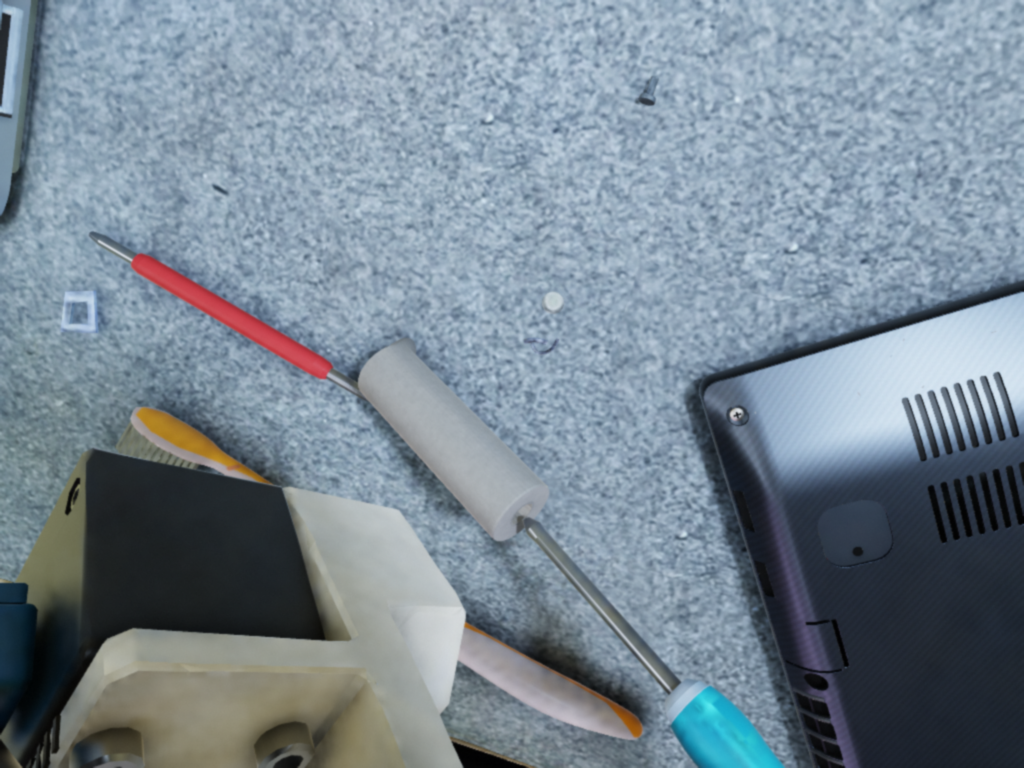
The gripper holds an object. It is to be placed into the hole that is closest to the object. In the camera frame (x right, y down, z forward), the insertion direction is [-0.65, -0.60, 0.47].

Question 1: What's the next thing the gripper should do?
Tilt the object's tail end 5 deg away from the camera, pivoting on its leading end. Then slide it straight in.
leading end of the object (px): [526, 520]
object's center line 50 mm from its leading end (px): [674, 683]
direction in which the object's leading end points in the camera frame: [-0.61, -0.57, 0.55]
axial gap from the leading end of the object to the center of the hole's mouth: 2.1 mm
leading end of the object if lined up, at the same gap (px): [527, 519]
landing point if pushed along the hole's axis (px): [520, 514]
